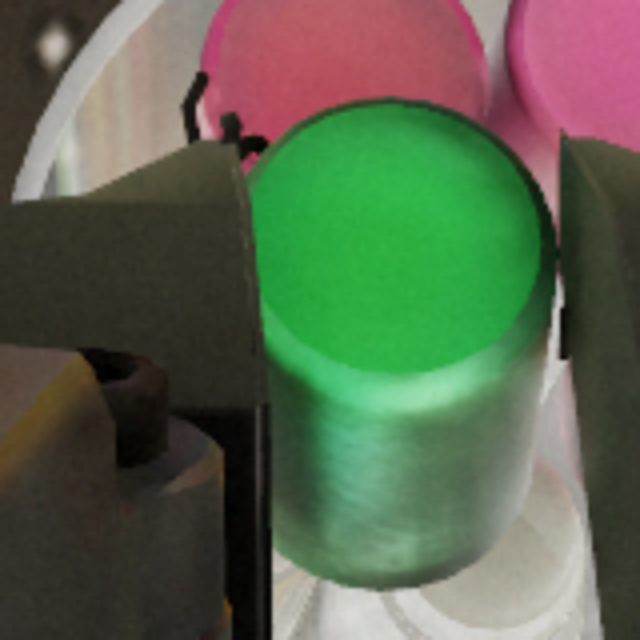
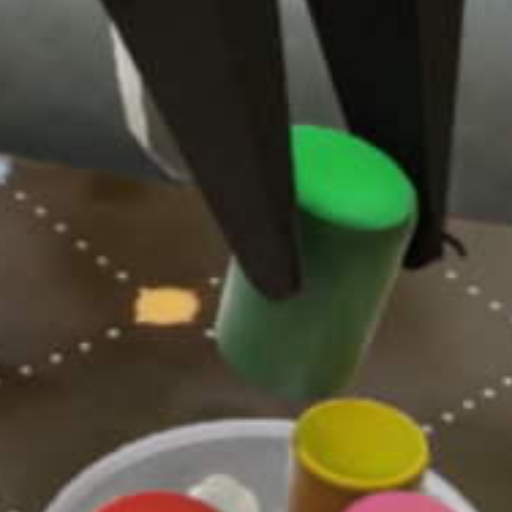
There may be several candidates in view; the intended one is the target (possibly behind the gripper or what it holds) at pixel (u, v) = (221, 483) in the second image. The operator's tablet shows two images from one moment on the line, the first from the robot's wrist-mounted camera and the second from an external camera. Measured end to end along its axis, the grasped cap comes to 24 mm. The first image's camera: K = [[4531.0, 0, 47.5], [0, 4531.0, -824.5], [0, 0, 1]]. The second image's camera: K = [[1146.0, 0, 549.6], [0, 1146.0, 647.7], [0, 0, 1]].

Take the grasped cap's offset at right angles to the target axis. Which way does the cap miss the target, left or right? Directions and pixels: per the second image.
right
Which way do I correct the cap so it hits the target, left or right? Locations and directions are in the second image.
left
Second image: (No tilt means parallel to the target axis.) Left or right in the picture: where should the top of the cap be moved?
Left
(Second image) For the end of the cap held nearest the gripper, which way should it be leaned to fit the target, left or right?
left
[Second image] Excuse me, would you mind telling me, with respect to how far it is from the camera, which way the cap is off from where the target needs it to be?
Too far from the camera
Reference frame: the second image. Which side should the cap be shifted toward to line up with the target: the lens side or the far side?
the lens side
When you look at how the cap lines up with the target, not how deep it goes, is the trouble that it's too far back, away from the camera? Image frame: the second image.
Yes
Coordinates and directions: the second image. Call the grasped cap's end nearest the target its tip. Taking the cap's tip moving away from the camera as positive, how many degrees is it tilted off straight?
8°
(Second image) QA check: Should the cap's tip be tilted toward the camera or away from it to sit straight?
The tip should be tilted 8° toward the camera.
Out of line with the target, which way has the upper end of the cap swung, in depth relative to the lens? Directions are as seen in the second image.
Toward the lens
